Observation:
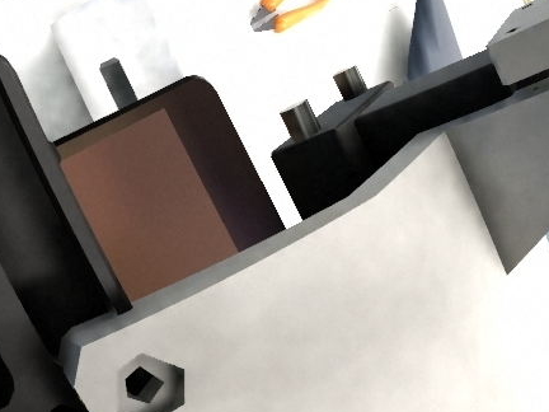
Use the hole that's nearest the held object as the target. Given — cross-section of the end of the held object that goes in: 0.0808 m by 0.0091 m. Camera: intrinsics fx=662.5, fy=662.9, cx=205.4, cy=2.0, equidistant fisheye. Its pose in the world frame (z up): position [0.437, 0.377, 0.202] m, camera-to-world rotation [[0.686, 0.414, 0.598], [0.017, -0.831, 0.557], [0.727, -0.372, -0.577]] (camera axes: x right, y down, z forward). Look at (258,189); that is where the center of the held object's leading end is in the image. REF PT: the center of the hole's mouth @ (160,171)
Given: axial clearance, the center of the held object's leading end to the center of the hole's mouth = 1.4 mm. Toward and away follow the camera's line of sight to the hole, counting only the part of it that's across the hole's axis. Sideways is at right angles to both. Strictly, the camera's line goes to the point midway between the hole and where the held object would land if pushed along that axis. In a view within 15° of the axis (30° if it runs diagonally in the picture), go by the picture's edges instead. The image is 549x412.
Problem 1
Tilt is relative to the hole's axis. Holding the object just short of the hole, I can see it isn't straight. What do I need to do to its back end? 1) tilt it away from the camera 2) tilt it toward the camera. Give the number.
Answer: 2

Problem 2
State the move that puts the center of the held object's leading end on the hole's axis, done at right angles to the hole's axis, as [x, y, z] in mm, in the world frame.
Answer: [-9.1, 10.9, -35.5]

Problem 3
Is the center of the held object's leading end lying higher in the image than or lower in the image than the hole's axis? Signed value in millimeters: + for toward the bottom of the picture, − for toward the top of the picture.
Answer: 24

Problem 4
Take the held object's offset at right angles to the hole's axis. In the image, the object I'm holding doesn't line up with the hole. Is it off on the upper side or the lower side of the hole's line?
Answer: lower

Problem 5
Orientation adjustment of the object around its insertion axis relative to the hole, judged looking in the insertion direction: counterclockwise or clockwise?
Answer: clockwise

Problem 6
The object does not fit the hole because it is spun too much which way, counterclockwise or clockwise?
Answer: counterclockwise

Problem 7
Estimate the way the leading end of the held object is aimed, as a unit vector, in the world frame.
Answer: [0.77, 0.62, 0.14]

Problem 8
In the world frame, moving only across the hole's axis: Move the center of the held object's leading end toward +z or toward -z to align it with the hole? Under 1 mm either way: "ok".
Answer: -z

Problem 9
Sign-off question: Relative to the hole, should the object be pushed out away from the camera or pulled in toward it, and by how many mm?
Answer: Out away from the camera, 30 mm

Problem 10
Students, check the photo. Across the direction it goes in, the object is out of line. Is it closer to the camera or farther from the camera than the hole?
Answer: Closer

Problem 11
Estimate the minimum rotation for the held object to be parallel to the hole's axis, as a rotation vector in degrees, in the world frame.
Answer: [-5, 6, 1]

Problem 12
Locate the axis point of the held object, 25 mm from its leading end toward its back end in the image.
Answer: (205,229)

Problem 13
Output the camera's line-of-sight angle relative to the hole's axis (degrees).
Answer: 46°

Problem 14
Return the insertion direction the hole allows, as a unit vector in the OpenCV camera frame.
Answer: [0.54, -0.21, 0.82]

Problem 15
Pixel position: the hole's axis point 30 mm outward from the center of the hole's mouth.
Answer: (101,210)

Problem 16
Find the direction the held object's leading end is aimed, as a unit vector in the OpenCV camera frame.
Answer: [0.64, -0.25, 0.72]

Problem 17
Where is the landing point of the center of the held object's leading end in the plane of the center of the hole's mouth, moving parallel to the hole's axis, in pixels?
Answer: (260,187)
